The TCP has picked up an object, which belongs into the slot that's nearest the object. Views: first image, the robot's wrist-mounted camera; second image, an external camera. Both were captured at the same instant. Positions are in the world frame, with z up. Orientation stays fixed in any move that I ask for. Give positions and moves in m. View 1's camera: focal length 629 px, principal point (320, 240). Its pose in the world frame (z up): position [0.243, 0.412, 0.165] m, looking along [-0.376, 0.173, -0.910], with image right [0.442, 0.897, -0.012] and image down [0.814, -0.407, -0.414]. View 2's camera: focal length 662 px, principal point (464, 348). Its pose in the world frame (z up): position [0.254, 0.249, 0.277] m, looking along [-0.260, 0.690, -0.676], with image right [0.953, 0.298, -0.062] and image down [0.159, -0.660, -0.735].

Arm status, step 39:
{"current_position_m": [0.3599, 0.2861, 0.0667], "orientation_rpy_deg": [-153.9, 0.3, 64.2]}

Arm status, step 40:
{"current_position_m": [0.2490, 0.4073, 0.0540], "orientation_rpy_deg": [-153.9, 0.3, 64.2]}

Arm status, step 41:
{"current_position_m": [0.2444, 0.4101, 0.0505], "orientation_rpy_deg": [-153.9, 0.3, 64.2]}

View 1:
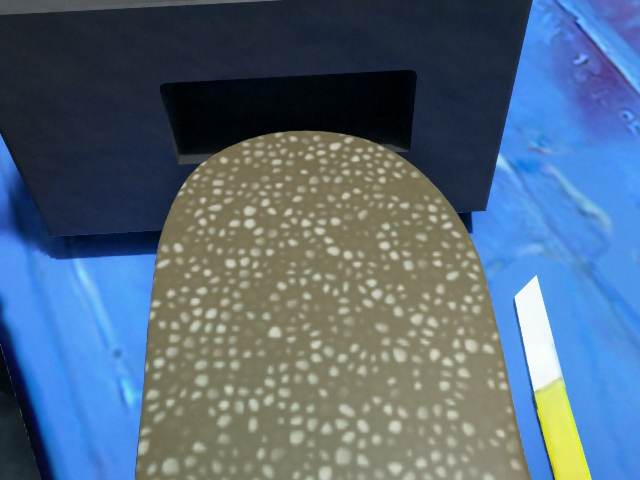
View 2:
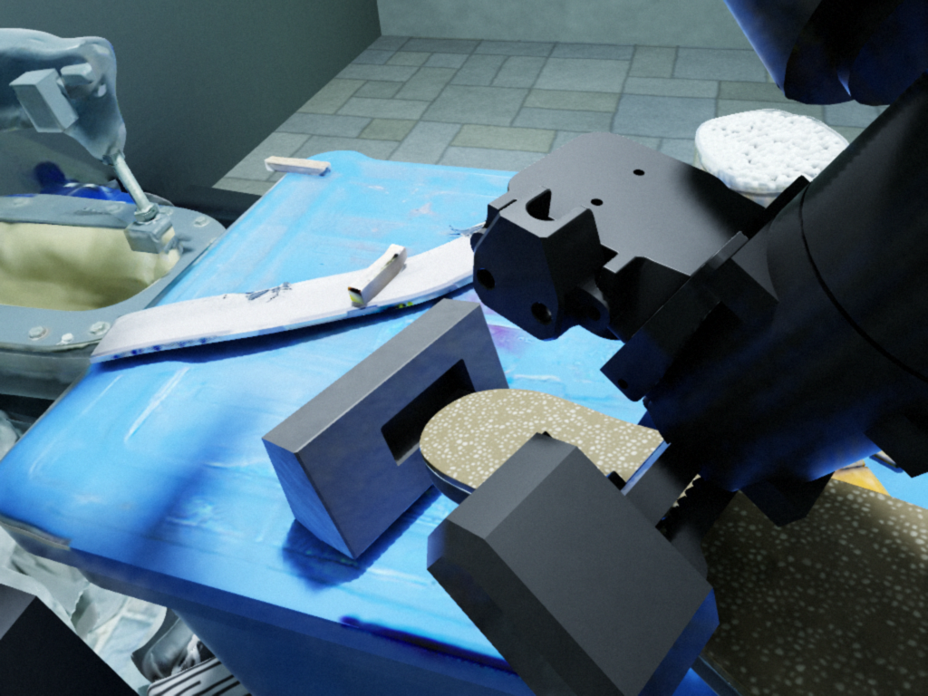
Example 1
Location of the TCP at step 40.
[0.2490, 0.4073, 0.0540]
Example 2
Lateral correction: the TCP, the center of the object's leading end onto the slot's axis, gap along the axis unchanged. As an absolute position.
[0.2398, 0.4078, 0.0600]
